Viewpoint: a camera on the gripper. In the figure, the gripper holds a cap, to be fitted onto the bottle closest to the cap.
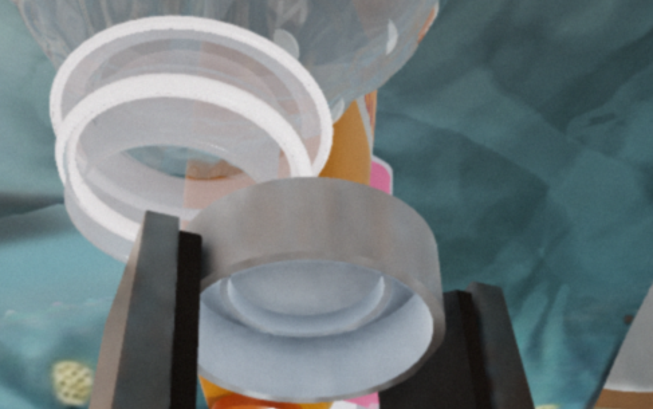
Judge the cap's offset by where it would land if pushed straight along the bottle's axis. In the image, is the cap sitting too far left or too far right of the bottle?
Right

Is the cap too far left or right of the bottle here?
right

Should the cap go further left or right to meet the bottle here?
left

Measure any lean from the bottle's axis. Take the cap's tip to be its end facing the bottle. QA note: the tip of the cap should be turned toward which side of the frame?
Right

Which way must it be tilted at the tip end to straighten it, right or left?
right

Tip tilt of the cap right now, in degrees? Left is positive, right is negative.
+4°

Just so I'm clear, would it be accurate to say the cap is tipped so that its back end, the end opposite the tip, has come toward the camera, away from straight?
Yes

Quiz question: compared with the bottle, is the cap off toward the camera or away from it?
Away from it
